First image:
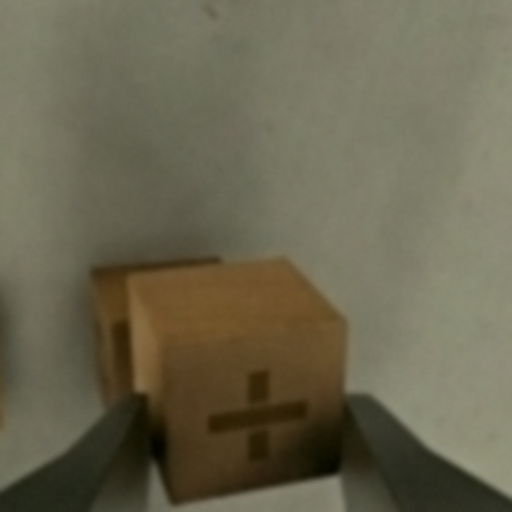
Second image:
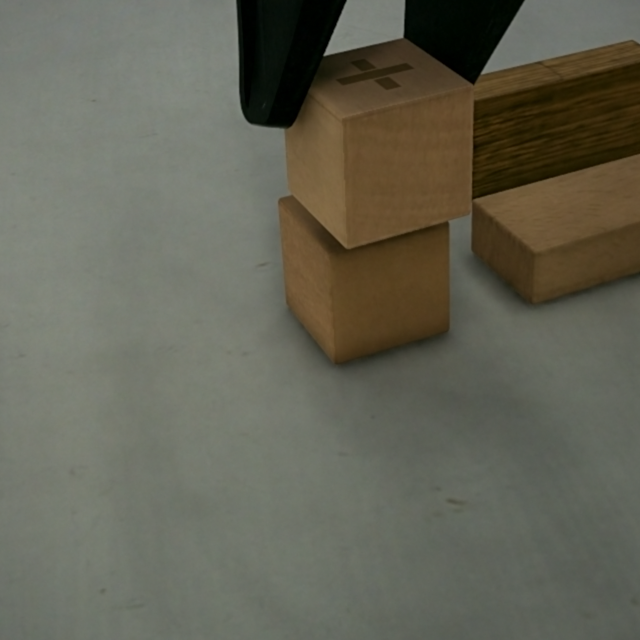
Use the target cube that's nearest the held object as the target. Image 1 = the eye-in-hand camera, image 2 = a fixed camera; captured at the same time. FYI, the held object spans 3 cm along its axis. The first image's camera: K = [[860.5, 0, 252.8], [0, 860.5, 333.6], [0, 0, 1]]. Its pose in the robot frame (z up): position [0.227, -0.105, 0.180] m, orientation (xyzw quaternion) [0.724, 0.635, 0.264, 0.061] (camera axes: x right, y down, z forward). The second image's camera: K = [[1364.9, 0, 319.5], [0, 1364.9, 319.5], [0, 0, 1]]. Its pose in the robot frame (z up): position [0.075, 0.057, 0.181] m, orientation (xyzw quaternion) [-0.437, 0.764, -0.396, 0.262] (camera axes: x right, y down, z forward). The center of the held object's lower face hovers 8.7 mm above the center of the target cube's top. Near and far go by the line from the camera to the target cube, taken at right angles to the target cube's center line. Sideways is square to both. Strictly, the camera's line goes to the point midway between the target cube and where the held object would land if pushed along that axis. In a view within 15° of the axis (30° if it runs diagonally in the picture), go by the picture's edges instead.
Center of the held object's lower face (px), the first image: [210, 337]
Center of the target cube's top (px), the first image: [187, 381]
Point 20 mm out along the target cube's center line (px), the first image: [213, 432]
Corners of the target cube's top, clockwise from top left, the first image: [110, 321], [261, 305], [256, 434], [116, 454]
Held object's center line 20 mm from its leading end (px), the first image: [240, 386]
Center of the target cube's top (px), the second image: [361, 209]
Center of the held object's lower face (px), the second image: [377, 203]
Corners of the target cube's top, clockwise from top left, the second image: [275, 197], [392, 167], [452, 221], [328, 255]
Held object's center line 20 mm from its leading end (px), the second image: [376, 119]
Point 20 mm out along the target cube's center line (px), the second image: [358, 129]
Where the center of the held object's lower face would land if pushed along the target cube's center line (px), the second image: [379, 238]
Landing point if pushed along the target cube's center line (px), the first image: [199, 318]

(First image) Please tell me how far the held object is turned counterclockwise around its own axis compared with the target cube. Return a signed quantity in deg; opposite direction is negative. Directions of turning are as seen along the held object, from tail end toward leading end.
2

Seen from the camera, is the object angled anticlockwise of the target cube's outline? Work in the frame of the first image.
Yes

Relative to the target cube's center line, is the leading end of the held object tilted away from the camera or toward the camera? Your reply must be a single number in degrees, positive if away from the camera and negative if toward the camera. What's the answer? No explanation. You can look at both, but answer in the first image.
1

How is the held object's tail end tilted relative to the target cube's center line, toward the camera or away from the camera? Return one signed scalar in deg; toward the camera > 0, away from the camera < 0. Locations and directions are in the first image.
1

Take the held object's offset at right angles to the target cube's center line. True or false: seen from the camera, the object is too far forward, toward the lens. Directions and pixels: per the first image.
True

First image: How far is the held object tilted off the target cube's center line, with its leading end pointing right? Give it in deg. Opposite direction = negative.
0

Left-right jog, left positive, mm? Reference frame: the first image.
8.1 mm

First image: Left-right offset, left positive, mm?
-8.1 mm
